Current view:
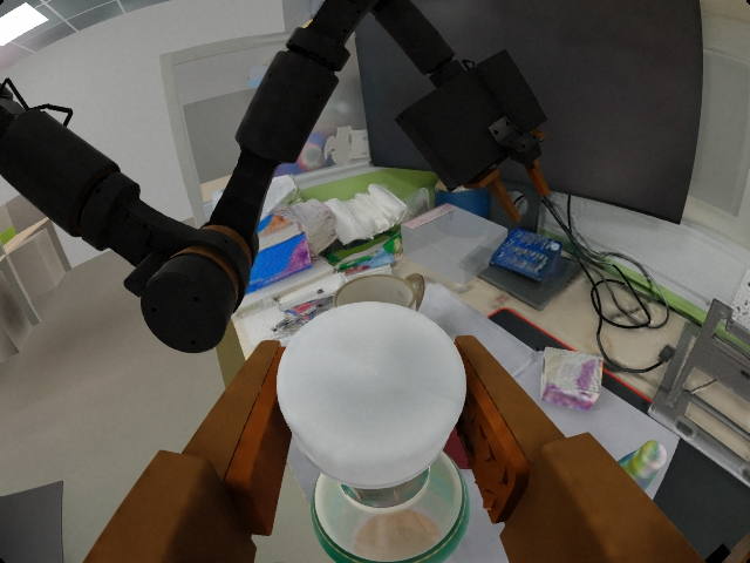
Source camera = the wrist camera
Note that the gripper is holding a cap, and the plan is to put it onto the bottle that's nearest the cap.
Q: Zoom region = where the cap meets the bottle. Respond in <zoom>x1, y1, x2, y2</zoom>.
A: <zoom>190, 223, 530, 563</zoom>
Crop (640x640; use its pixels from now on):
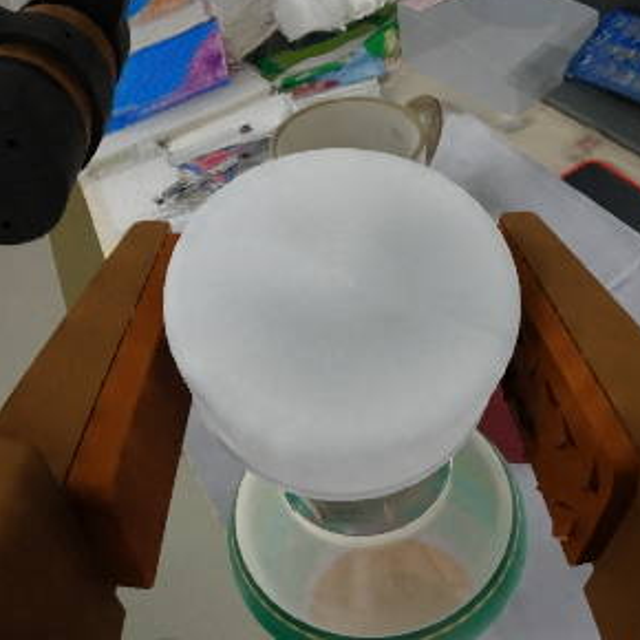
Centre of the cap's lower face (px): (341, 354)
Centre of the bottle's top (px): (357, 431)
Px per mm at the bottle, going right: 7.2
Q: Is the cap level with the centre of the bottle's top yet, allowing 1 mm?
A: No
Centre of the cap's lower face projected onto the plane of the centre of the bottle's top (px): (359, 458)
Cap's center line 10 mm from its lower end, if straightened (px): (330, 292)
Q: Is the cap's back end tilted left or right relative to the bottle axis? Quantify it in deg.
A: 4° right
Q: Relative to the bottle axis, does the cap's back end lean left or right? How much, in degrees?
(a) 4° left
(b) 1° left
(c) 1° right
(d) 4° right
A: d
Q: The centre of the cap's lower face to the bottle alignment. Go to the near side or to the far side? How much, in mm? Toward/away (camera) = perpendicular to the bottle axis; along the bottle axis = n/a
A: 4 mm to the far side
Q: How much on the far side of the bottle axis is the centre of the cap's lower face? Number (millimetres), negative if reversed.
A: -4
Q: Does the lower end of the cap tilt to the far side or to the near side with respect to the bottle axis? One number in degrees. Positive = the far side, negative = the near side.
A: +12
